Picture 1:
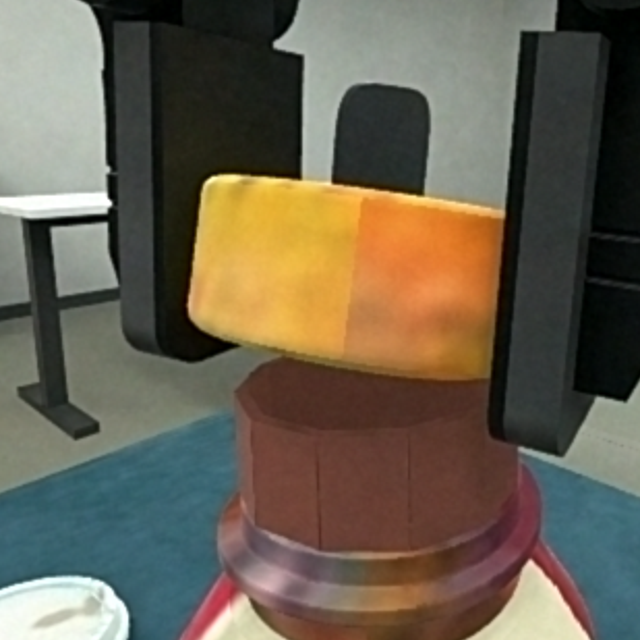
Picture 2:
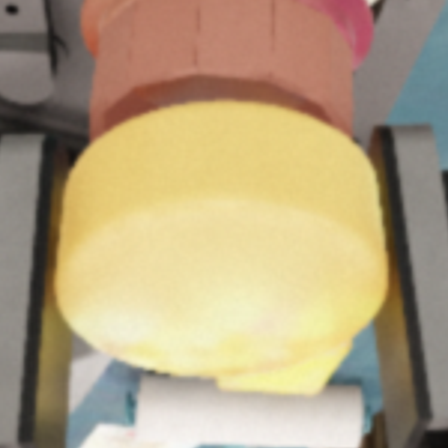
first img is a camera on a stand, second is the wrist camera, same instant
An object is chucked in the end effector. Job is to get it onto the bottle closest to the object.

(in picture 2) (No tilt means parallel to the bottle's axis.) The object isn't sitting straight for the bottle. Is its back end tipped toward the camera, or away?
Toward
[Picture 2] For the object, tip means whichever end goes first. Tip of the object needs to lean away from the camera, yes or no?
No
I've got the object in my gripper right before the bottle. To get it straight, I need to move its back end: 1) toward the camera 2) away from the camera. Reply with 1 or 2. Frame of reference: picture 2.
2
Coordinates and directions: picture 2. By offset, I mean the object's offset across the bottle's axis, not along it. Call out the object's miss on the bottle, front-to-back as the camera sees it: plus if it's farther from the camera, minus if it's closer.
+2.8 mm
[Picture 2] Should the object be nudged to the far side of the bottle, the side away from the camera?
No
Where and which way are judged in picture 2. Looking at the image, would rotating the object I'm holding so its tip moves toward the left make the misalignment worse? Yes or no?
Yes
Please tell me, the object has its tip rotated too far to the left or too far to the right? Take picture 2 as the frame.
Too far to the left.
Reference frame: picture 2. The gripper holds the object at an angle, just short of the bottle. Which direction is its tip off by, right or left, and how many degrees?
Left, 5 degrees
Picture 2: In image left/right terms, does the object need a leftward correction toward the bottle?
Yes
